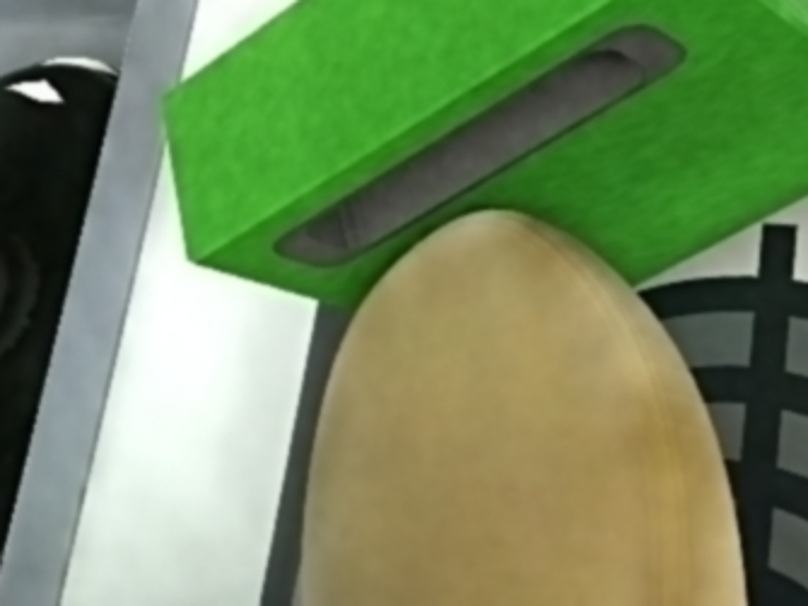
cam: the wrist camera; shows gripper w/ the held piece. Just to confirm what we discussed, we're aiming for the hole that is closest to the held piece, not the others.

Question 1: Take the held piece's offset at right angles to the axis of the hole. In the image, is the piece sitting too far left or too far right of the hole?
Left
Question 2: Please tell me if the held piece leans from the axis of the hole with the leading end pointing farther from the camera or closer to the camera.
Farther
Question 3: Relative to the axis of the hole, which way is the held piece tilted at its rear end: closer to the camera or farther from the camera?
Closer
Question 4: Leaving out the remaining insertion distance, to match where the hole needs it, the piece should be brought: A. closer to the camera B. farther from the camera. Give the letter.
A
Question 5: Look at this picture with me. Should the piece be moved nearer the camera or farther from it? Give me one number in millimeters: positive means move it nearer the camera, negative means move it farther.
+13.3 mm
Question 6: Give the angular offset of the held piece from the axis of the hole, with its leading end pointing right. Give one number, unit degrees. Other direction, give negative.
1
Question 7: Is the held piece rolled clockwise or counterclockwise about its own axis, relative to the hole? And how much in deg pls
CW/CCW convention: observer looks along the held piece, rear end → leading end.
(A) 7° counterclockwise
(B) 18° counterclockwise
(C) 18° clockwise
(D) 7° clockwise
A
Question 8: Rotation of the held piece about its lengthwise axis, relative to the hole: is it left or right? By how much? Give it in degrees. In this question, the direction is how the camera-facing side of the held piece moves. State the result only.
Left, 7°
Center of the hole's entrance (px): [470, 156]
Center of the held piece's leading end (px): [429, 247]
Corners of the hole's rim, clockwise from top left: [295, 233], [605, 42], [657, 74], [355, 253]
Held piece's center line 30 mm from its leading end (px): [503, 545]
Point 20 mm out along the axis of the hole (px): [535, 362]
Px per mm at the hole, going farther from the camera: 5.1
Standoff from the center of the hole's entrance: 1.4 mm
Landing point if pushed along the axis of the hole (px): [425, 234]
